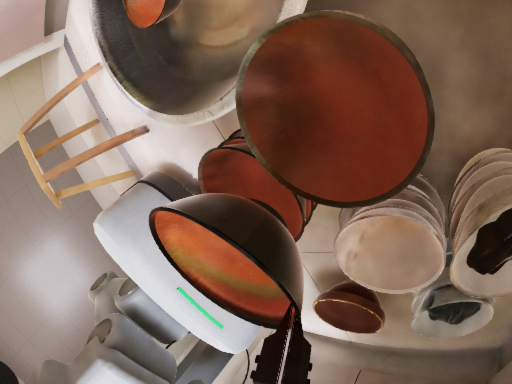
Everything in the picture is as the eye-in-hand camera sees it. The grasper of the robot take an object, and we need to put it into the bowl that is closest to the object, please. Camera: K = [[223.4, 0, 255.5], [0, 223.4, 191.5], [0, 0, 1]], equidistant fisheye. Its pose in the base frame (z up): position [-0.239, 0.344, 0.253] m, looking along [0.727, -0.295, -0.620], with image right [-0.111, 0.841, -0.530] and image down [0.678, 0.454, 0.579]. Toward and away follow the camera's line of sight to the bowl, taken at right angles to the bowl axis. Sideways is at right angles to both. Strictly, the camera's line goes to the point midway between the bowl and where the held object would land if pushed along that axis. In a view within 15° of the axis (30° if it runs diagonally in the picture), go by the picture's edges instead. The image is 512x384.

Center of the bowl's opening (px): (245, 204)
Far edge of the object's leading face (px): (249, 234)
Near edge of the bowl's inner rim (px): (271, 168)
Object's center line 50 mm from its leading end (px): (224, 269)
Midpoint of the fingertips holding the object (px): (294, 301)
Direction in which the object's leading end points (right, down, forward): [0.52, -0.57, 0.64]
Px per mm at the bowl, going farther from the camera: 0.6
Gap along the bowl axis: 23 mm
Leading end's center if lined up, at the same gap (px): (231, 219)
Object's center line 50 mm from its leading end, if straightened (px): (223, 270)
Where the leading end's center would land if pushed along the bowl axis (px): (274, 205)

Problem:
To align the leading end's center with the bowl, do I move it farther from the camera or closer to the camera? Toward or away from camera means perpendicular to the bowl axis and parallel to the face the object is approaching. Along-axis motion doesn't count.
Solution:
Farther

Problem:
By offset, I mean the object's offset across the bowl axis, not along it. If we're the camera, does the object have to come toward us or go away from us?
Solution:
away from us

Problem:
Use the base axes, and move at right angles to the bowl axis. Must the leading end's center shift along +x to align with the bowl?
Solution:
Yes

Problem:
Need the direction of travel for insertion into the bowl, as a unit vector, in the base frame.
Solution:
[0.00, 0.00, -1.00]

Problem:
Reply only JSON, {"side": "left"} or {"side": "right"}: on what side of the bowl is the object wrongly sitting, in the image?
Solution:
{"side": "right"}

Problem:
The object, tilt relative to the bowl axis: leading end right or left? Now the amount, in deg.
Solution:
0°

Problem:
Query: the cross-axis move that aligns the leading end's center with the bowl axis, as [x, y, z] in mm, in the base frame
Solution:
[19.2, -28.8, 0.0]

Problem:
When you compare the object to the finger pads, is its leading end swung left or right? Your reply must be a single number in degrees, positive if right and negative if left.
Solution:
18

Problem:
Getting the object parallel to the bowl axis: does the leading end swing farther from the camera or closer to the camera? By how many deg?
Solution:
Closer, 1°
